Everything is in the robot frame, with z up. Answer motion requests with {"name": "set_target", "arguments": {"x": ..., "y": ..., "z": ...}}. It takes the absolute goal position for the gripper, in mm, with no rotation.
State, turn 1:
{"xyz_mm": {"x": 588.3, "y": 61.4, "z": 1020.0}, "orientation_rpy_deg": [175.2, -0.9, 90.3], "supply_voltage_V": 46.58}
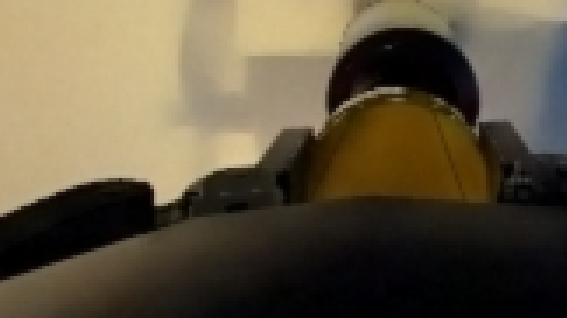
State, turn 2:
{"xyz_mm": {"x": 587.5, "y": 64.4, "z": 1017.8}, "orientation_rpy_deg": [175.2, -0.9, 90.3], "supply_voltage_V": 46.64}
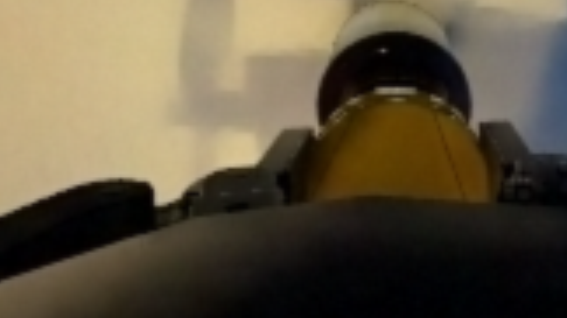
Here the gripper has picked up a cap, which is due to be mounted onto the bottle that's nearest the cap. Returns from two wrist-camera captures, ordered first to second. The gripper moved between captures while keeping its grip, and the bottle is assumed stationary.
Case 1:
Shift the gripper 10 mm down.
{"name": "set_target", "arguments": {"x": 587.5, "y": 64.4, "z": 1007.8}}

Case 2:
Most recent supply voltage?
46.64 V
